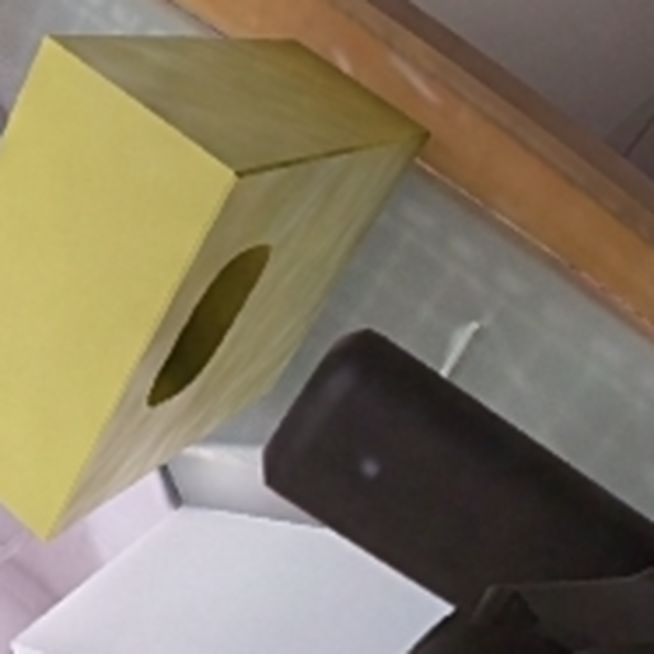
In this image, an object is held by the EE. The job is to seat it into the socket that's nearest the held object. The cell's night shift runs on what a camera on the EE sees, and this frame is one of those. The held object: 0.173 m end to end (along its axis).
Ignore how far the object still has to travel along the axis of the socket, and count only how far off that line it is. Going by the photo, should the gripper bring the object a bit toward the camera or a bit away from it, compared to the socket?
A bit away from the camera, 5.3 mm.

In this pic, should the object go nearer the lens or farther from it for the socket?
Farther

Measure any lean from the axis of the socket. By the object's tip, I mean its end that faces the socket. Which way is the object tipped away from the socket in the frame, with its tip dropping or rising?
dropping

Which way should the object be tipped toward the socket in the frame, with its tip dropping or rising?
rising

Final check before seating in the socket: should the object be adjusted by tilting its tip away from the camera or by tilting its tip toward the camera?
It should be adjusted by tilting its tip 7.6° away from the camera.
